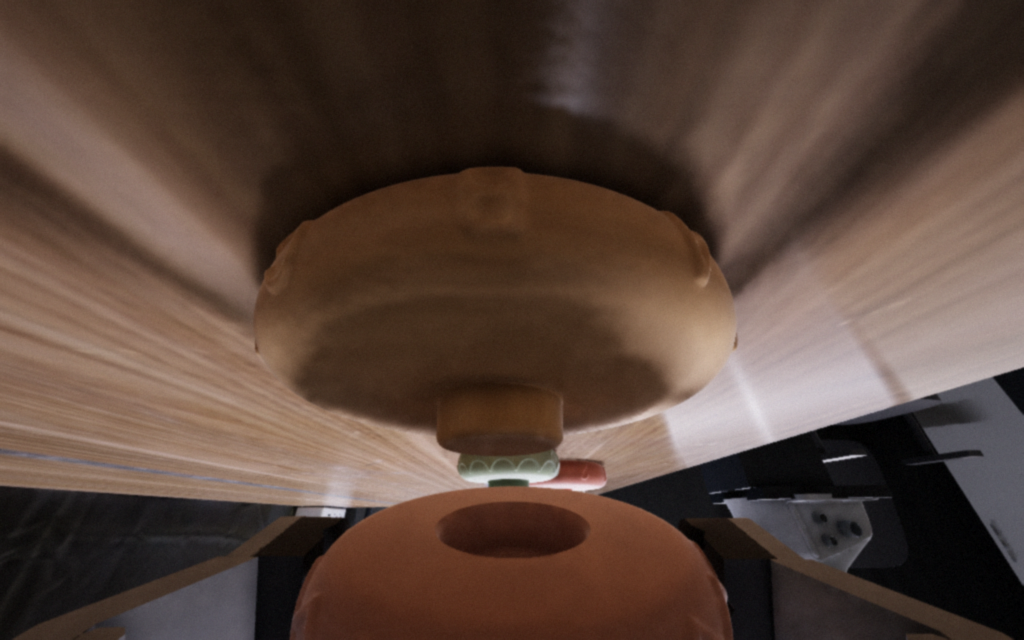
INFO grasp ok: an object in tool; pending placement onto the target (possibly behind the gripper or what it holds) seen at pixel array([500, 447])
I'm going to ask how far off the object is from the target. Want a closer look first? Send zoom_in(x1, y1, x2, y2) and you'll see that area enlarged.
zoom_in(270, 130, 780, 640)
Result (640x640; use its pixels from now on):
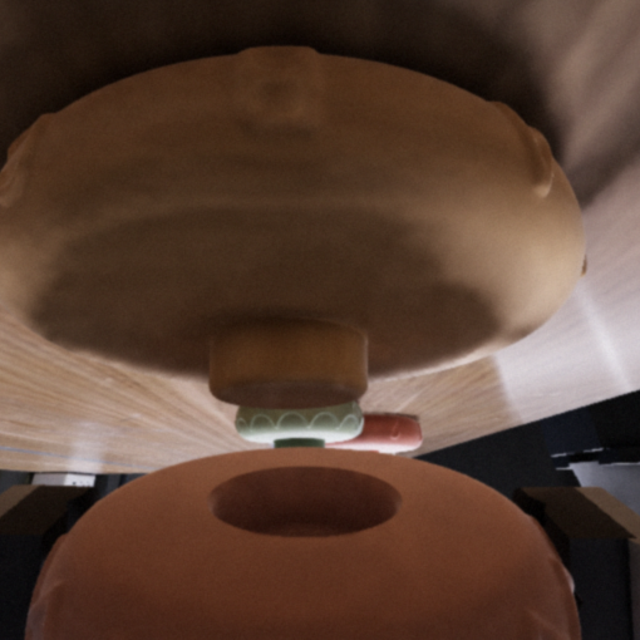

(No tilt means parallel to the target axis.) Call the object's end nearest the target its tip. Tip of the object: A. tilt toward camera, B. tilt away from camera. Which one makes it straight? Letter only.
B

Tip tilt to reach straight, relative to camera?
17° away from the camera.

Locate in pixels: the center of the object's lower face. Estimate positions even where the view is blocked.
(304, 493)

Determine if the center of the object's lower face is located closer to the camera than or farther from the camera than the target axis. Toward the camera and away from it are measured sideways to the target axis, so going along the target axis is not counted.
farther

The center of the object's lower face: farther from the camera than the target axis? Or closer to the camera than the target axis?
farther

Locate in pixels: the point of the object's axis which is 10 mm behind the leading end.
(304, 562)

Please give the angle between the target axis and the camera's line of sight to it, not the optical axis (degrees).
80

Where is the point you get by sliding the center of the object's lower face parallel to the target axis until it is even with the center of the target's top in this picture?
(303, 409)

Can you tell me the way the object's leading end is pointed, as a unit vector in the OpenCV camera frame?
[0.00, -0.97, 0.24]

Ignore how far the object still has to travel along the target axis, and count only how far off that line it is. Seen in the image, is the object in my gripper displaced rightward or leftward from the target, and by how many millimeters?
Rightward, 3 mm

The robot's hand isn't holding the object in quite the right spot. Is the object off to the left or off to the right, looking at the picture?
It's off to the right.

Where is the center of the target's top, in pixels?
(288, 397)
